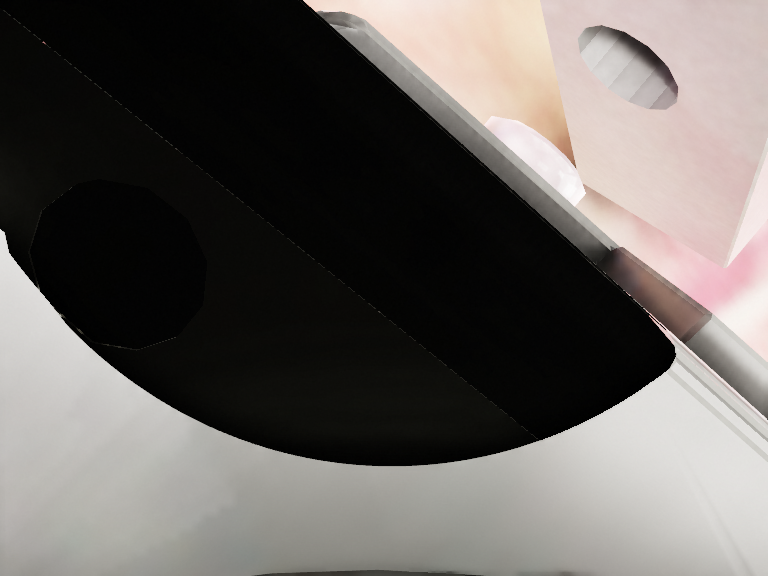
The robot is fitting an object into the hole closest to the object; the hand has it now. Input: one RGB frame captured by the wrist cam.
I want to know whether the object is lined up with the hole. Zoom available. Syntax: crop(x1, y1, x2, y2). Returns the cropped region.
crop(398, 0, 768, 370)
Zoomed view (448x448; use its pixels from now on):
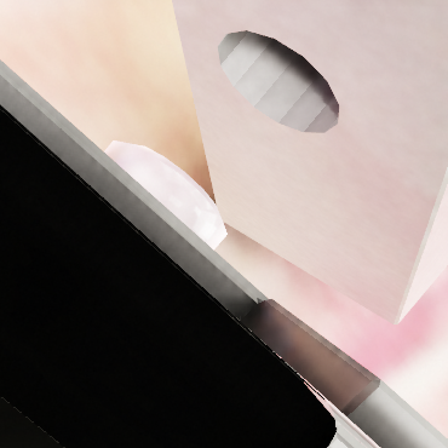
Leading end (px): (175, 181)
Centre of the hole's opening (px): (276, 84)
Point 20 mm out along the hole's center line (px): (195, 181)
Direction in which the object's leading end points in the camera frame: [0.64, -0.76, -0.09]
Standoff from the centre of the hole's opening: 25.9 mm
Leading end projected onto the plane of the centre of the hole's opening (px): (292, 40)

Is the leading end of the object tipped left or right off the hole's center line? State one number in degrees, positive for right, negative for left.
0.5

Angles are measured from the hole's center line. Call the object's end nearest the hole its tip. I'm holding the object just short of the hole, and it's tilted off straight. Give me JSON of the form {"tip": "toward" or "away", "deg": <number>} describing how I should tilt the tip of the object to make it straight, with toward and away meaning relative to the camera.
{"tip": "away", "deg": 4.1}

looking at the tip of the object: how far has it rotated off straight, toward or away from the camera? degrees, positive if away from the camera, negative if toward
-4.1°

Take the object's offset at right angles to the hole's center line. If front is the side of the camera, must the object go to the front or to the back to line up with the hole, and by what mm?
To the back, 12.9 mm.

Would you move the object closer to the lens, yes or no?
No
